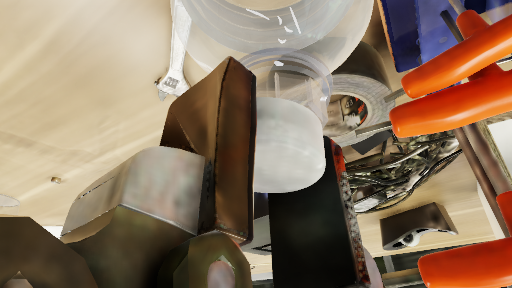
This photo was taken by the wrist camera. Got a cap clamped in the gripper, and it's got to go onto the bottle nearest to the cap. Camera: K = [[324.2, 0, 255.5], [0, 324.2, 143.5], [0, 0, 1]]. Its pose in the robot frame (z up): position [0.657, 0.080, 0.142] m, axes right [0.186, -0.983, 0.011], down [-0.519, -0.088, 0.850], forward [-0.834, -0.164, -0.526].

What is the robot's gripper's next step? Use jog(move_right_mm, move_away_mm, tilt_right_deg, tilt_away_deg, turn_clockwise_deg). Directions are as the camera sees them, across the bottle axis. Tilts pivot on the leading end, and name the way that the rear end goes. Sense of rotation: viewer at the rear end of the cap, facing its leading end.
jog(4.1, 0.5, 5, 0, 0)

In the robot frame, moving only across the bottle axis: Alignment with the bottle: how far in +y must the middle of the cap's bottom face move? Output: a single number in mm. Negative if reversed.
-4.1

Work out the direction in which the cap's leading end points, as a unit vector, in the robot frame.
[0.02, -0.09, -1.00]

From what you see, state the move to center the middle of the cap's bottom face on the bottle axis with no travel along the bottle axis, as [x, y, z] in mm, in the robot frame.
[0.6, -4.1, 0.0]
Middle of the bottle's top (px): (283, 125)
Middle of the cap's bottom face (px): (266, 131)
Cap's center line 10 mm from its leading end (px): (264, 167)
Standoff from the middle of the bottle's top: 1.8 mm
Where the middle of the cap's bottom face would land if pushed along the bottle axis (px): (266, 125)
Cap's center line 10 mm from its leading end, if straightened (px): (268, 167)
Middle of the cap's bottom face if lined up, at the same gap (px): (283, 131)
